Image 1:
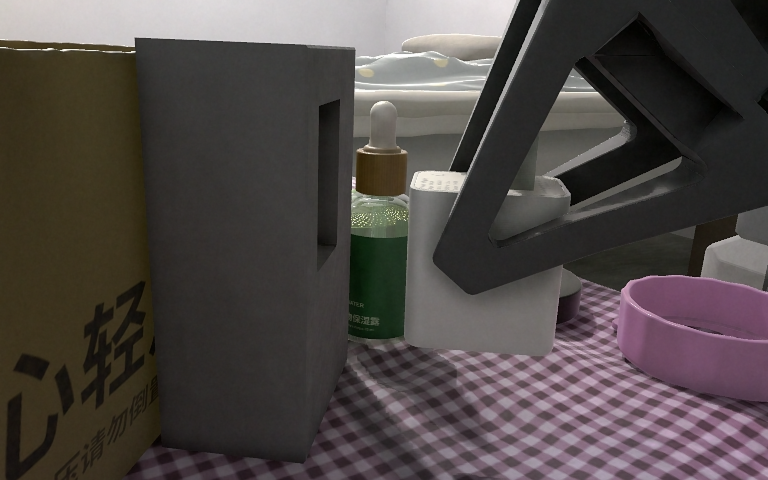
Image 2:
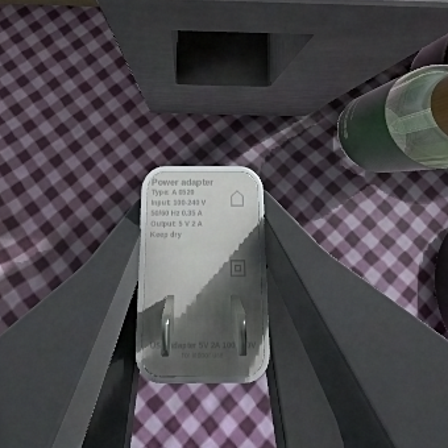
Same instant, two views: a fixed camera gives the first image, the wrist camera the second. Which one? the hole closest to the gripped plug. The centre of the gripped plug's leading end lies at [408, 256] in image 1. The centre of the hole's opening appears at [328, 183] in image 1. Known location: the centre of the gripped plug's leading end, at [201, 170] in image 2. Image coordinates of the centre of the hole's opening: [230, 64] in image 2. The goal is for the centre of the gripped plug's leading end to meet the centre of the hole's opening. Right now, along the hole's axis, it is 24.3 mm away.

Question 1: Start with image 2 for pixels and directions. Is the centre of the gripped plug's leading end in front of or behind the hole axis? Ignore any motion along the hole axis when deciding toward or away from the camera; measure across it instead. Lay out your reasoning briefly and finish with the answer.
Image 2: leading end at [201, 170], hole at [230, 64]
Image 1: leading end at [408, 256], hole at [328, 183]
Let g be the gap along the axis, d the offset away from image 2's camera, and s the offset to the right in image 2
s ≈ -7.3 mm
In image 2 it looks 28.0 mm out along the axis: 0.96 g + 0.27 d + 0.01 s = 28.0
In image 1 it looks 18.7 mm across the axis (down is positive): 0.96 d - 0.27 s = 18.7
Solving: g = 24.3 mm, d = 17.4 mm
Final answer: behind
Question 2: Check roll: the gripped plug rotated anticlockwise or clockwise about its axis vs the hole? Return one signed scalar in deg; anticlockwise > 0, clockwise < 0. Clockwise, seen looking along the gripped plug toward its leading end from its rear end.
1
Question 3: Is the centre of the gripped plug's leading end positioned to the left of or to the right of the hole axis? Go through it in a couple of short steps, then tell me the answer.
Leading end at [201, 170], hole at [230, 64]
Gap along the axis ≈ 24.3 mm
Pushed straight in, it lands at [202, 81]
Its miss has a component of 28.0 px to the left
Scale that way ≈ 3.86 px/mm
Offset = 28.0 / 3.86 = 7.3 mm
Final answer: left
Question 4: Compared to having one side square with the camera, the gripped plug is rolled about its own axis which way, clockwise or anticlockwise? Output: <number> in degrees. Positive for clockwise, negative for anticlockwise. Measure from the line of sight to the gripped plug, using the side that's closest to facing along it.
1
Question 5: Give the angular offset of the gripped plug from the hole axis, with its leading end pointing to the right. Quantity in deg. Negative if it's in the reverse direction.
-1
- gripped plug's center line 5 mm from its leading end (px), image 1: [426, 257]
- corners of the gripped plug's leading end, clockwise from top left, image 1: [414, 170], [409, 311], [402, 345], [408, 188]
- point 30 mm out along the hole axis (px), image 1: [434, 190]
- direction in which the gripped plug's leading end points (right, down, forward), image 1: [-0.99, -0.06, 0.10]
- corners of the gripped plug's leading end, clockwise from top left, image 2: [148, 166], [255, 166], [236, 174], [163, 174]
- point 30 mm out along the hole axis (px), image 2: [230, 195]
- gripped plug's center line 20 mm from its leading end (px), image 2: [201, 252]
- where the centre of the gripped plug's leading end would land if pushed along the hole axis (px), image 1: [323, 249]
